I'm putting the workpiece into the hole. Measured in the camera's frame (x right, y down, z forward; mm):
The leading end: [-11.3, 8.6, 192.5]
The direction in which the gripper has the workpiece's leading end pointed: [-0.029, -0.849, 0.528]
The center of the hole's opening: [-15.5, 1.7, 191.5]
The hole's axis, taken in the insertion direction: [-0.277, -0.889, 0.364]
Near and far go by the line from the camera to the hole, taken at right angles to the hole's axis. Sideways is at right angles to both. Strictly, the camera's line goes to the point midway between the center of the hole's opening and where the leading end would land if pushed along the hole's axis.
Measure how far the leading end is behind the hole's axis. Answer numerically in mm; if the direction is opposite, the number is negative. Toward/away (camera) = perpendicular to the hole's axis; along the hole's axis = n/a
3.7

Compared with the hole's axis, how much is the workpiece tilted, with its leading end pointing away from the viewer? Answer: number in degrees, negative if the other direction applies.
10.4

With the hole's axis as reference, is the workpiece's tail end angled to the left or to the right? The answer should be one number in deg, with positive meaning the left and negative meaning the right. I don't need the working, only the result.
13.9

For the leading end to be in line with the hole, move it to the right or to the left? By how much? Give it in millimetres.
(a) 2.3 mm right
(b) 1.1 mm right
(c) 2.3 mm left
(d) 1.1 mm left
c
